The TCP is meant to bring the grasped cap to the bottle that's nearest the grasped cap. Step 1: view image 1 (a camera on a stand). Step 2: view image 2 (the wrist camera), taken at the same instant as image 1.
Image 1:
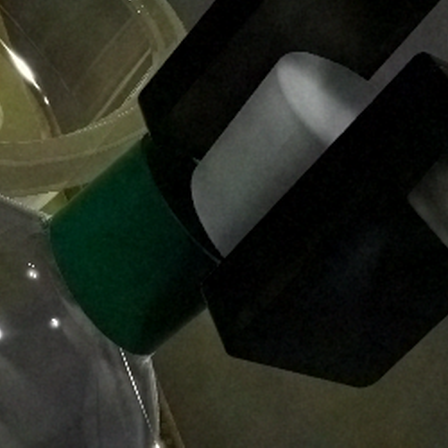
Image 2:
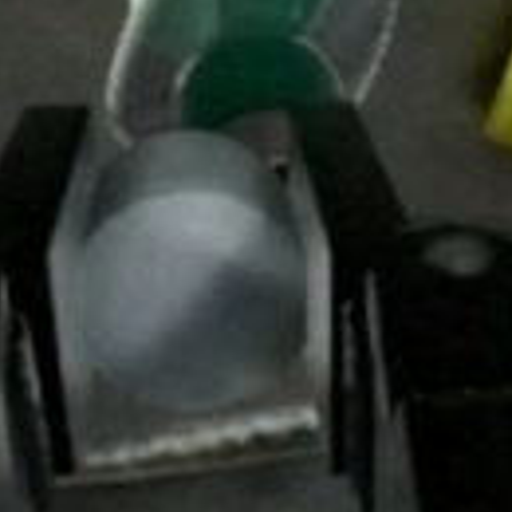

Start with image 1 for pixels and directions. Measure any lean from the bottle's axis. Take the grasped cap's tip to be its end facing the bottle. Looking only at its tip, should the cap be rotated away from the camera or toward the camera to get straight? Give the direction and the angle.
Toward the camera, 12°

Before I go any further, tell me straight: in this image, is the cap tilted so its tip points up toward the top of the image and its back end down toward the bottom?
No

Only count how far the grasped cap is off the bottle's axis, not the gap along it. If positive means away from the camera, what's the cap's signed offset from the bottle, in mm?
-4.5 mm

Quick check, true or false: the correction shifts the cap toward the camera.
False

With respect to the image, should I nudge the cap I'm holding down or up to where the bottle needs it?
up

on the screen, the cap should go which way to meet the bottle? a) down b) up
b
